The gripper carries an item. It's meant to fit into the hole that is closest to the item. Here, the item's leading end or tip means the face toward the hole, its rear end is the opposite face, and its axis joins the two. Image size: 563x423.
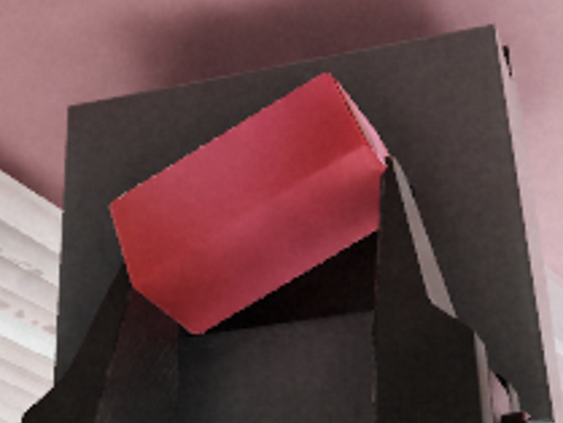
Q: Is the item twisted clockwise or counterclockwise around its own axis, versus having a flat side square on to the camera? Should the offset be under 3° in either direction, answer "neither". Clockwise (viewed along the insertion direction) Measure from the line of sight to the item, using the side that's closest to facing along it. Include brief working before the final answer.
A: Across its leading end, its midline runs from (183, 298) to (397, 169)
Square to the camera, that would run from (200, 328) to (375, 143)
So it's rolled about 19° clockwise
Answer: Clockwise

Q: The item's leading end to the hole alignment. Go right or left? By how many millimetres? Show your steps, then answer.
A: Leading end at (289, 234), hole at (285, 259)
Gap along the axis ≈ 6.7 mm
Pushed straight in, it lands at (302, 246)
Its miss has a component of 17.1 px right
Scale that way ≈ 5.84 px/mm
Offset = 17.1 / 5.84 = 2.9 mm
Answer: 2.9 mm left

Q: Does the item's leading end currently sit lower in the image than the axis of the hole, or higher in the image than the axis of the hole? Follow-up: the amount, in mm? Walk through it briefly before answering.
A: Leading end at (289, 234), hole at (285, 259)
Gap along the axis ≈ 6.7 mm
Pushed straight in, it lands at (302, 246)
Its miss has a component of 11.9 px up in the image
Scale that way ≈ 5.95 px/mm
Offset = 11.9 / 5.95 = 2.0 mm
Answer: 2.0 mm higher

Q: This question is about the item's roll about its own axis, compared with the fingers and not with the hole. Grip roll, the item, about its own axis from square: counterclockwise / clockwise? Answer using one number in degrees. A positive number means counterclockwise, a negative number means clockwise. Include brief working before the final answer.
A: Across its leading end, its midline runs from (183, 298) to (397, 169)
Square in the fingers, that would run from (178, 260) to (408, 206)
So it's rolled about 20° counterclockwise
Answer: 20

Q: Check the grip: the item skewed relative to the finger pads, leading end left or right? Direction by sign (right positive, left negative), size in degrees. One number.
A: 0

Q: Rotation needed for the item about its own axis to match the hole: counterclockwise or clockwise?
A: Clockwise

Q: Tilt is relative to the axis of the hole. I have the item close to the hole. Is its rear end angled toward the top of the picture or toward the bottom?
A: Top

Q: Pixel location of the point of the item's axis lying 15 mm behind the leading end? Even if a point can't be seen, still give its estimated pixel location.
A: (246, 192)

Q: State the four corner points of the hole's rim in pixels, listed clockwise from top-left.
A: (158, 219), (413, 177), (426, 303), (157, 341)

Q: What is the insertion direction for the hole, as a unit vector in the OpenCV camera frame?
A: [0.25, 0.40, 0.88]

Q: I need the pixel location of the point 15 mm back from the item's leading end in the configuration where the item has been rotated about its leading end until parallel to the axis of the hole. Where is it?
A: (256, 204)
